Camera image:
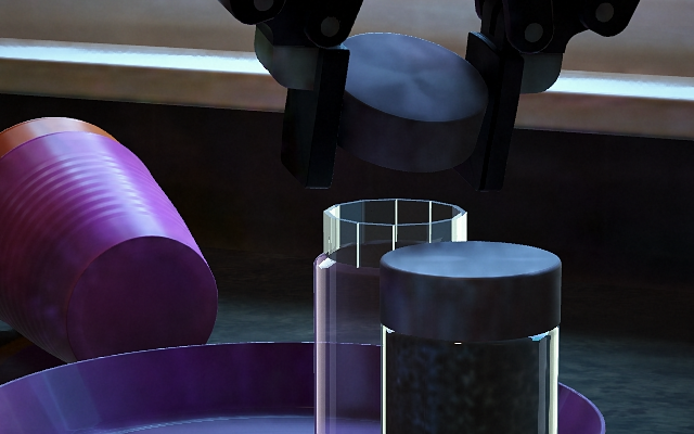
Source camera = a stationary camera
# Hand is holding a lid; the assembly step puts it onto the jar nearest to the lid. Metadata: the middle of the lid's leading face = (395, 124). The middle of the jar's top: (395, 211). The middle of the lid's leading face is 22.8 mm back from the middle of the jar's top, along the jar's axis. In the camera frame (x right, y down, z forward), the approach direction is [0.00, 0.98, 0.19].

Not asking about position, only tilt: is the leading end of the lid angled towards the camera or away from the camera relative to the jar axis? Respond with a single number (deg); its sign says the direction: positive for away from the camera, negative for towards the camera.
23
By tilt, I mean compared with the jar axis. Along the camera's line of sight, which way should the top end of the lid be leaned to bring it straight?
Away from the camera
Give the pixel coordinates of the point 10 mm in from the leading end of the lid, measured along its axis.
(403, 92)
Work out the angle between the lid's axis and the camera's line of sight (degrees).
59
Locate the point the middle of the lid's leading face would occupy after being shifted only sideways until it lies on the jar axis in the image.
(395, 125)
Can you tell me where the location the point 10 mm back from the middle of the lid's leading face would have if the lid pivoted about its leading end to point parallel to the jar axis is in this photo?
(395, 86)
